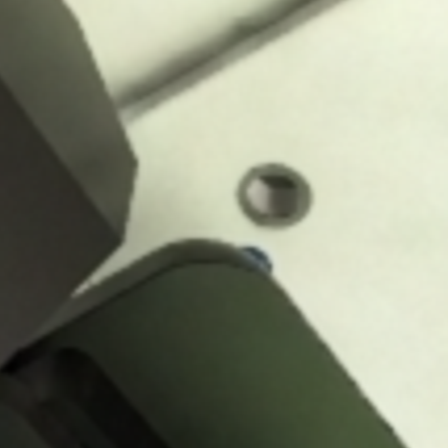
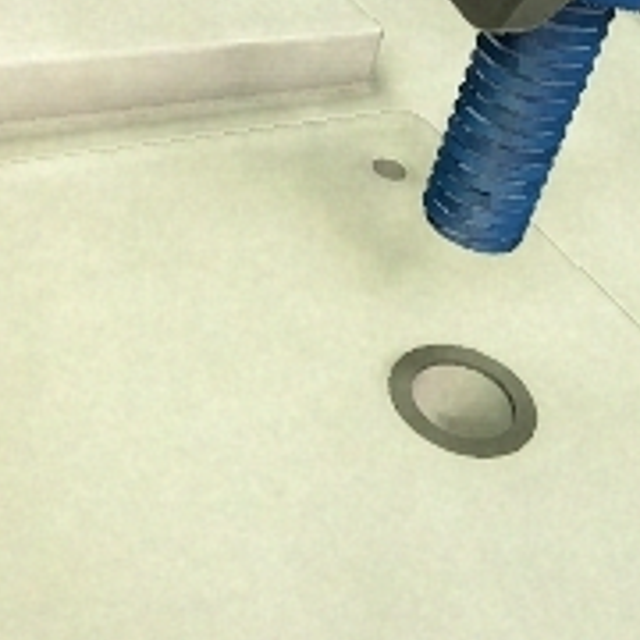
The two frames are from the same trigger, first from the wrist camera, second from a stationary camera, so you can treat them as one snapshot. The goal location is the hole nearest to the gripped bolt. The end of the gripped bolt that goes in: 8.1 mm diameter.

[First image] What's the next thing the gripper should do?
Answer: Shift the gripped bolt 1.9 mm right and 4.4 mm to the near side. Then slide it straight in.
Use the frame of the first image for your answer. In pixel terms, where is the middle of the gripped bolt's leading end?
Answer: [246, 266]
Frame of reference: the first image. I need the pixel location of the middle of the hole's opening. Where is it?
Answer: [274, 196]
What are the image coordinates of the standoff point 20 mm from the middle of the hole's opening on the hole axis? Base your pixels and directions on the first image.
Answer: [260, 263]
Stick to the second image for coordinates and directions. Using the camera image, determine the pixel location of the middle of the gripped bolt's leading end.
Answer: [471, 220]
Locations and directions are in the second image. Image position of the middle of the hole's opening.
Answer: [463, 398]
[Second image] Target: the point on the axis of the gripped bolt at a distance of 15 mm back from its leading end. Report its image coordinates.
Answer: [539, 39]
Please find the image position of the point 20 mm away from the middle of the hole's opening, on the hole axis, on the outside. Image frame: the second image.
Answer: [548, 203]
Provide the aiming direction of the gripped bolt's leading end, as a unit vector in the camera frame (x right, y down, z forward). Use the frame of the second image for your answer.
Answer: [-0.28, 0.77, 0.58]
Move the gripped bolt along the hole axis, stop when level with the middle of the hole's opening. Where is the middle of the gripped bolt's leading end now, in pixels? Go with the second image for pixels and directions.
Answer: [415, 366]
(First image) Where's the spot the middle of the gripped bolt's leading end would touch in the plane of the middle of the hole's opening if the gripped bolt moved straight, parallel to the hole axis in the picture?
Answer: [258, 216]
